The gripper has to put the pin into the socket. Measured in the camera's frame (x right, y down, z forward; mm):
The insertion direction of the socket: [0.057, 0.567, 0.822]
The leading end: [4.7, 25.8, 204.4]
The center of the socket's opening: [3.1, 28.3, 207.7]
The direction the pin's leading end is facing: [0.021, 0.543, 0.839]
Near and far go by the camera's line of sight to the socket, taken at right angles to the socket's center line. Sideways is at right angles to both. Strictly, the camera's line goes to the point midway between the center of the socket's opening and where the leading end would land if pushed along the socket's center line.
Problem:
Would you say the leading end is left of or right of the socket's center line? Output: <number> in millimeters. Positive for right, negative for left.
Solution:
2
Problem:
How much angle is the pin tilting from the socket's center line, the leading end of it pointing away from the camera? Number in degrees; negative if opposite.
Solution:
2
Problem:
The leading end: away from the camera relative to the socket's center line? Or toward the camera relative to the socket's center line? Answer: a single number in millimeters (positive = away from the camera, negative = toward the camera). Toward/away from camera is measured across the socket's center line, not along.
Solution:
0
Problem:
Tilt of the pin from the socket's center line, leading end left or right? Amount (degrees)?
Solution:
left, 2 degrees
